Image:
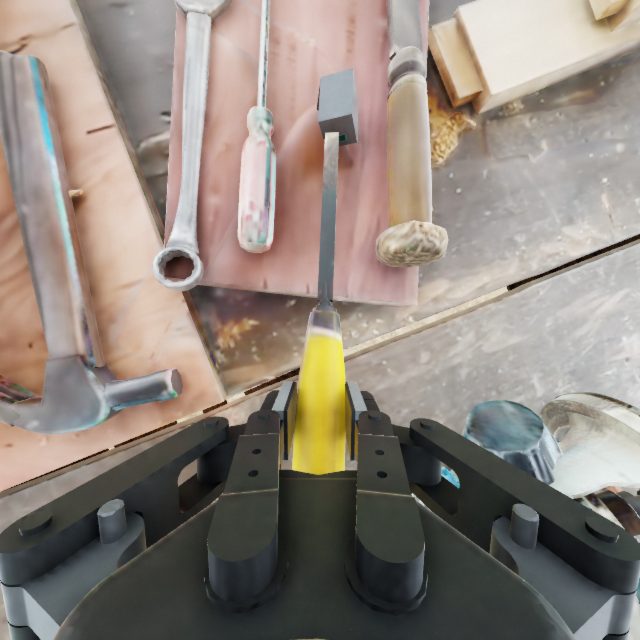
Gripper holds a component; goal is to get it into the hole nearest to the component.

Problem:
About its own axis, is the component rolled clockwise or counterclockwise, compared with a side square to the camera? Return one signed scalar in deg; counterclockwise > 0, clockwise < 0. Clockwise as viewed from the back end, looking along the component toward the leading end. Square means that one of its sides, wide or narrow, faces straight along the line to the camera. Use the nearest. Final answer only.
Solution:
+5
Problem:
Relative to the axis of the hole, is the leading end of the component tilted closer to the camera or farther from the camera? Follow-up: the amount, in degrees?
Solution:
5° closer
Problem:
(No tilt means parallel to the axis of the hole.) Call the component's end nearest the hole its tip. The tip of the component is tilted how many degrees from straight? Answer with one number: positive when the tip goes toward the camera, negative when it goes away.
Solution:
+5°
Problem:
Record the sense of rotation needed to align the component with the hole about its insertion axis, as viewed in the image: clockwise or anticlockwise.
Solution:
anticlockwise
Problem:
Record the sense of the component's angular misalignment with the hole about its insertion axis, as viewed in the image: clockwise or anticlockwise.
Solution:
clockwise
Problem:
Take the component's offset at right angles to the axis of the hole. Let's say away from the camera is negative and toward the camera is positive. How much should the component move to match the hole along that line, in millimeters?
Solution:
-7.9 mm
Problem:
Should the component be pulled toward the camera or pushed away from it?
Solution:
pushed
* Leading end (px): [332, 132]
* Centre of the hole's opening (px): [337, 139]
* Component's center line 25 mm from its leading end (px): [330, 168]
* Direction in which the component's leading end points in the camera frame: [0.04, -0.98, 0.18]
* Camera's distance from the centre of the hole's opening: 22.0 cm
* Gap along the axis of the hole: 4.1 mm
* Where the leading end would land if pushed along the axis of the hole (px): [332, 127]
